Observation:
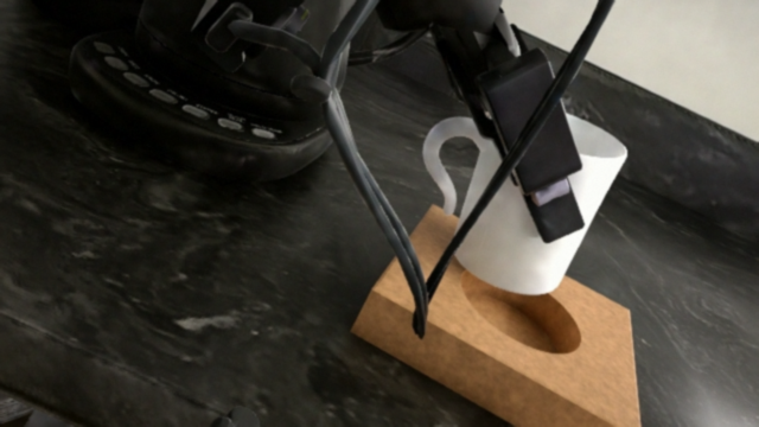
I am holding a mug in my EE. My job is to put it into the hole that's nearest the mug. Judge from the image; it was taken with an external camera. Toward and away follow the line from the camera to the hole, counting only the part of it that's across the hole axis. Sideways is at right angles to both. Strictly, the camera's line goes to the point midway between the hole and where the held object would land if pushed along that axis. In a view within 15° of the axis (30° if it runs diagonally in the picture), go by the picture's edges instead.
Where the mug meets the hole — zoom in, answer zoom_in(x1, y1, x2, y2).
zoom_in(340, 130, 610, 400)
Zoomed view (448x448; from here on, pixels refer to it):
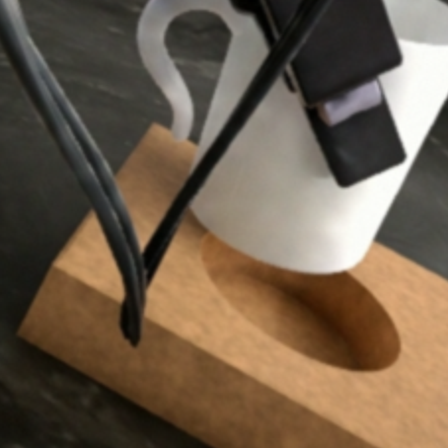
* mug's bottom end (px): [273, 220]
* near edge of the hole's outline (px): [275, 339]
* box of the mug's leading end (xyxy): [185, 171, 362, 276]
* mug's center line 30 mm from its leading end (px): [303, 145]
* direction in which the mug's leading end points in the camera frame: [-0.25, 0.86, 0.44]
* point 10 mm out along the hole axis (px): [315, 268]
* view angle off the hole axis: 64°
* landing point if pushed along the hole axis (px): [267, 231]
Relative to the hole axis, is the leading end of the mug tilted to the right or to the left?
right
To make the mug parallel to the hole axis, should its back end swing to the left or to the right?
right
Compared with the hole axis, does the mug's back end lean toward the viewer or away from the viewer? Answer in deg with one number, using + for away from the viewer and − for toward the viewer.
-4
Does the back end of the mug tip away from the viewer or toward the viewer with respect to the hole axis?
toward
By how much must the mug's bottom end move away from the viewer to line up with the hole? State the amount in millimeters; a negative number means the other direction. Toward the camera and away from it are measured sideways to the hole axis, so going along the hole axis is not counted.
-28.0
